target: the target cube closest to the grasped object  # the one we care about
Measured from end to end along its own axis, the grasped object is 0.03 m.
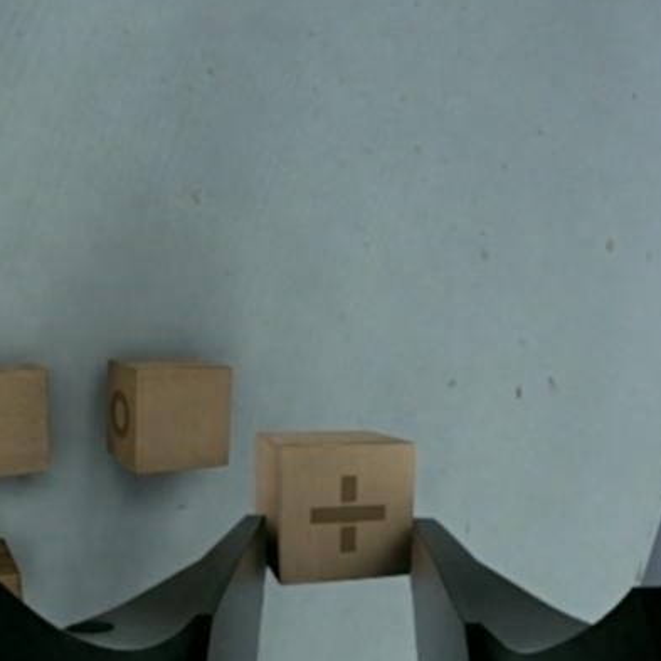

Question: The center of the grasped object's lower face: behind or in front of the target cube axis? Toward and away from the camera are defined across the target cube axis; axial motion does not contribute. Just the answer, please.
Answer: behind
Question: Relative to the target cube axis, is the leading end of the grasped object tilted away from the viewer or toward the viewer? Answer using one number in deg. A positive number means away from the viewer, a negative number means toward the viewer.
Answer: +21
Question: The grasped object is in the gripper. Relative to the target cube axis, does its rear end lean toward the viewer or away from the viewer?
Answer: toward
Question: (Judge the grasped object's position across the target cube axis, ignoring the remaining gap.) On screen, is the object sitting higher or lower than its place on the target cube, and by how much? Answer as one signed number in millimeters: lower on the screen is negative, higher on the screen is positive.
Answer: -3 mm
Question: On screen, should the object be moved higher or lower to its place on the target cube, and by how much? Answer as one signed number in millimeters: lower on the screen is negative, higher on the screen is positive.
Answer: +3 mm
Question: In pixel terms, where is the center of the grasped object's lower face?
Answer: (313, 489)
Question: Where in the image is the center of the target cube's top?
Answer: (185, 419)
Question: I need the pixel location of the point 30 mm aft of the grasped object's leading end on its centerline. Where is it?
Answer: (348, 514)
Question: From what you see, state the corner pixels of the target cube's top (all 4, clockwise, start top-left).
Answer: (136, 367), (234, 366), (230, 466), (135, 476)
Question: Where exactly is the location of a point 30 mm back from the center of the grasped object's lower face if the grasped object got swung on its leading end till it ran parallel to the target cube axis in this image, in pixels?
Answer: (390, 525)
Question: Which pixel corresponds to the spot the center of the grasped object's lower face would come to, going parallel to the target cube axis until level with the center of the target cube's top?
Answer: (236, 454)
